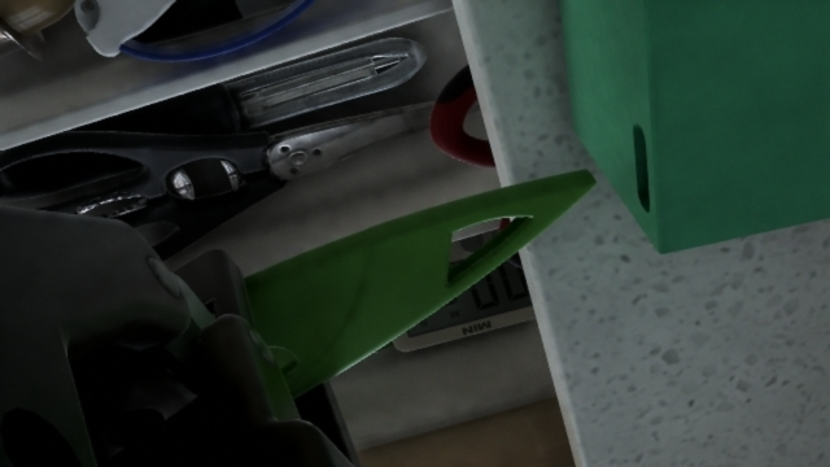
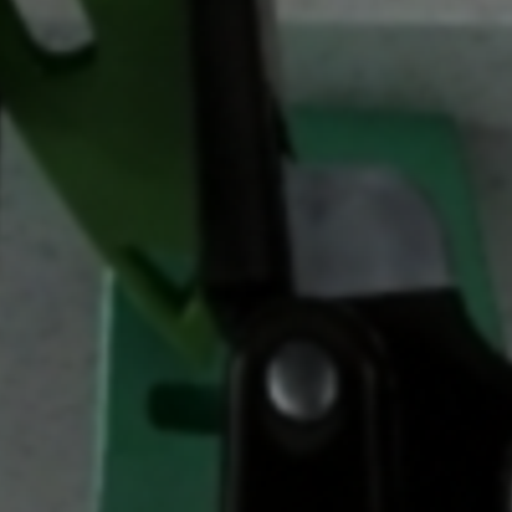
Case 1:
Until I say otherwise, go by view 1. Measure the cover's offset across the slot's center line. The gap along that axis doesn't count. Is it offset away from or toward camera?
Away

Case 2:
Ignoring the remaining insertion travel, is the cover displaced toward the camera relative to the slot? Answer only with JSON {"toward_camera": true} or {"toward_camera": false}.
{"toward_camera": false}

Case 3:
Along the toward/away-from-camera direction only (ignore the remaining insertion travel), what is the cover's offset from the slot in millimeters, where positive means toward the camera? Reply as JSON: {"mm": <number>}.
{"mm": -3}

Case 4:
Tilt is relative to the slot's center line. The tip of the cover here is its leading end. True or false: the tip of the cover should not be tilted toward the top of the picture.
True

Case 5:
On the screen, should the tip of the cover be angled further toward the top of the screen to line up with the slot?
No

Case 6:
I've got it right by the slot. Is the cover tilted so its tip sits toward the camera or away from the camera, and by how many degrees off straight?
Tip toward the camera, 3°
